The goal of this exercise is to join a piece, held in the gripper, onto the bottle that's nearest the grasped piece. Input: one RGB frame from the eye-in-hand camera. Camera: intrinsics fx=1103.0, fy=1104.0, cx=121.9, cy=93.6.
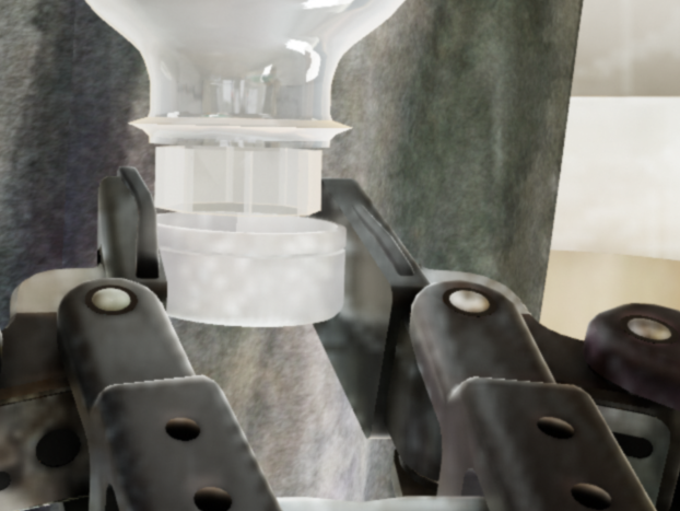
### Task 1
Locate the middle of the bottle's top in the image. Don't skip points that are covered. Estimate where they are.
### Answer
(238, 209)

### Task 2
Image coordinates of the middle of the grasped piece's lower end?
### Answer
(242, 221)

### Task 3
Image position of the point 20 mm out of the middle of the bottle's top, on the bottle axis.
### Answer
(235, 351)

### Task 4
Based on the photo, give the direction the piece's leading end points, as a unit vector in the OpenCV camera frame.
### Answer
[0.03, -1.00, 0.01]

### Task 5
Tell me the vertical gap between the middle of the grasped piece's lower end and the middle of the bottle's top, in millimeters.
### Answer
1.8

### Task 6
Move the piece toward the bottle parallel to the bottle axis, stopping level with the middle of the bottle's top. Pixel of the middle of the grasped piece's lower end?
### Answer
(243, 209)

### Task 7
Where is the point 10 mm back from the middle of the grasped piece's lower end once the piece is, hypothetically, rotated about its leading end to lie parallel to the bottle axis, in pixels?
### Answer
(241, 293)
